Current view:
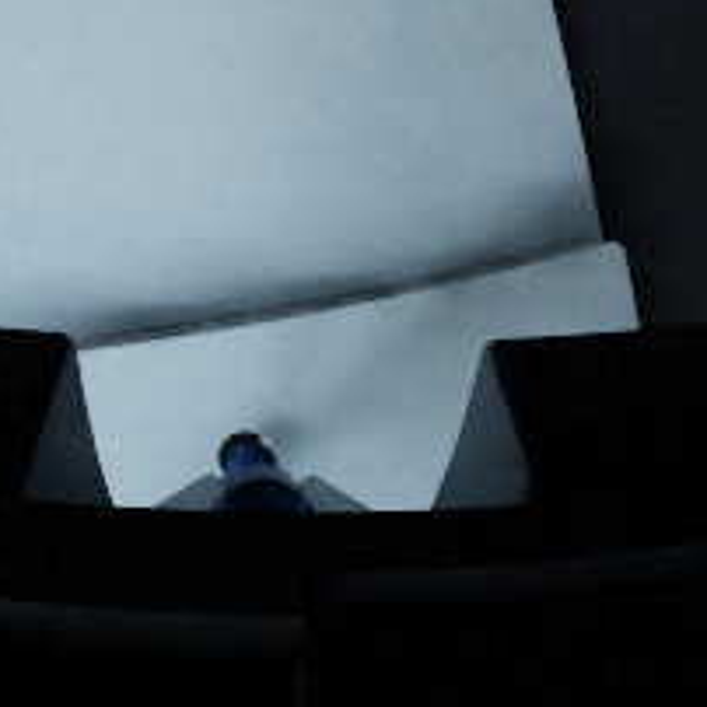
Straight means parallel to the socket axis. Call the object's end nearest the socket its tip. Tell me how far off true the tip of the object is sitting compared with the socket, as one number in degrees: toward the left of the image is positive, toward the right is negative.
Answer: -5°

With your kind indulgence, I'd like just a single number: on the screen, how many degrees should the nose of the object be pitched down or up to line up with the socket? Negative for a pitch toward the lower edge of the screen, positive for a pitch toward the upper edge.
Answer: -5°

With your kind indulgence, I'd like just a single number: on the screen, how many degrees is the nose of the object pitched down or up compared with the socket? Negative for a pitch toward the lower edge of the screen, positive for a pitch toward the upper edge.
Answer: +5°

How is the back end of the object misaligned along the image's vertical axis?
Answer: Tilted down
